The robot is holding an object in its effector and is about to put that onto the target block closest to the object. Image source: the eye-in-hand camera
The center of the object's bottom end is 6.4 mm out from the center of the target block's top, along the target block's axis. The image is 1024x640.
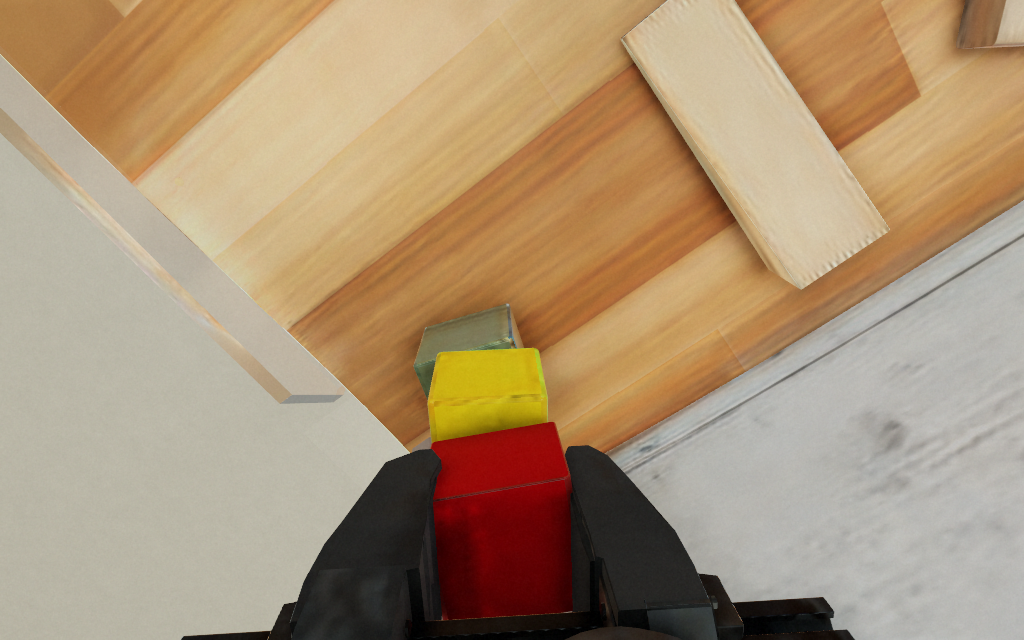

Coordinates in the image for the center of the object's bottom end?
(503, 485)

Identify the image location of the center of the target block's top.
(490, 450)

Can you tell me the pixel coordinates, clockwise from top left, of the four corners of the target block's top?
(426, 401), (548, 396), (549, 495), (436, 501)

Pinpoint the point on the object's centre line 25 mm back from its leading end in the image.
(505, 545)

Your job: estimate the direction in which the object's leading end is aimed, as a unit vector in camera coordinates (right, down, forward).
[-0.03, -0.19, 0.98]

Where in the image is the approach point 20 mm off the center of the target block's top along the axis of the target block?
(490, 505)

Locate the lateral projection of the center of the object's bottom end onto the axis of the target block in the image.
(490, 466)

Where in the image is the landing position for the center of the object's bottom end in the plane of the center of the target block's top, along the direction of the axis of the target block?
(502, 468)

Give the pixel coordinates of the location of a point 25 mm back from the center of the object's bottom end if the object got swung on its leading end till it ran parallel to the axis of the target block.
(505, 565)

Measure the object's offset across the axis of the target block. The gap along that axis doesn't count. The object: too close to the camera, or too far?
Too far

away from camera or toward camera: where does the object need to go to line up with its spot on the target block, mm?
toward camera, 5.4 mm

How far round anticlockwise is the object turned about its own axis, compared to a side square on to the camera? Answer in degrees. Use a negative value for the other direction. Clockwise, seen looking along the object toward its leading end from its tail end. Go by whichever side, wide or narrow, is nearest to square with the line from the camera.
8

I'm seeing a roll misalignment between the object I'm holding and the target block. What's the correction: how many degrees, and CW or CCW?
7° CW

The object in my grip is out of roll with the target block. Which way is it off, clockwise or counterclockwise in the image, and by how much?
Counterclockwise, by 7°.

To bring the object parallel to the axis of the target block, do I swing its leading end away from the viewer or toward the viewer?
toward

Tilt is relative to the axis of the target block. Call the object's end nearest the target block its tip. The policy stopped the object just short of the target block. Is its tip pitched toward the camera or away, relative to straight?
Its tip is pitched away from the camera.

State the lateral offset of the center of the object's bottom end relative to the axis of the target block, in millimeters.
6.2 mm
